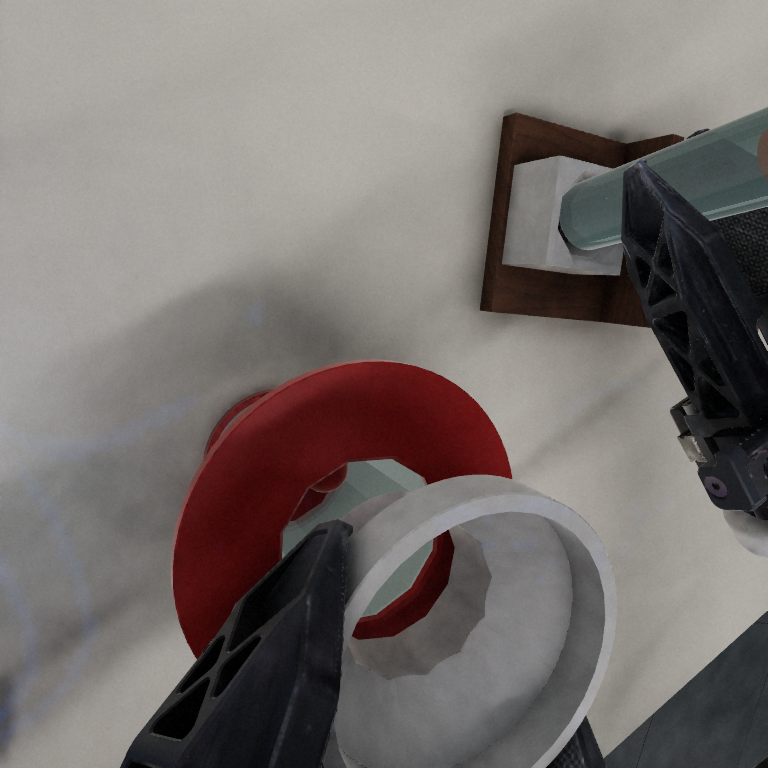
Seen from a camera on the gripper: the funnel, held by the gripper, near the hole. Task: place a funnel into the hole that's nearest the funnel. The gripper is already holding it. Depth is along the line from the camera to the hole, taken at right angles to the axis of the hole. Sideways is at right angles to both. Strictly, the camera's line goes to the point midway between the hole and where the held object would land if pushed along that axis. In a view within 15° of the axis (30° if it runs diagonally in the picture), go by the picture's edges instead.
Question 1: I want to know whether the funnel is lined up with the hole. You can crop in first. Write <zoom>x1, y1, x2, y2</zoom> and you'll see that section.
<zoom>150, 350, 540, 740</zoom>
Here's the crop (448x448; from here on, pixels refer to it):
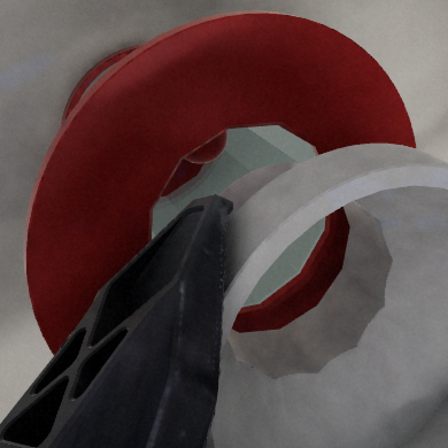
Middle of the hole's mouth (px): [248, 224]
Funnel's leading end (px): [274, 251]
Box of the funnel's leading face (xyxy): [184, 160, 354, 339]
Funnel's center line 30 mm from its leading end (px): [352, 330]
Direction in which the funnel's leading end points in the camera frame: [-0.43, -0.17, 0.89]
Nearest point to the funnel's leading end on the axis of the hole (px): [264, 239]
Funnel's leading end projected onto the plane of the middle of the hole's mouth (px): [258, 235]

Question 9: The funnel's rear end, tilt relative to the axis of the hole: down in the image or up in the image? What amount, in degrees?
Down, 0.9°

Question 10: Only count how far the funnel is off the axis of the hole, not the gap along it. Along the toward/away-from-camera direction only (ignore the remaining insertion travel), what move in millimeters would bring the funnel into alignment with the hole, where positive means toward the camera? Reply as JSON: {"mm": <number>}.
{"mm": 3.7}

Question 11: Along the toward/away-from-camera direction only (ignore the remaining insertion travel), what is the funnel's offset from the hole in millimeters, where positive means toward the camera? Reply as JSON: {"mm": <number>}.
{"mm": -3.7}
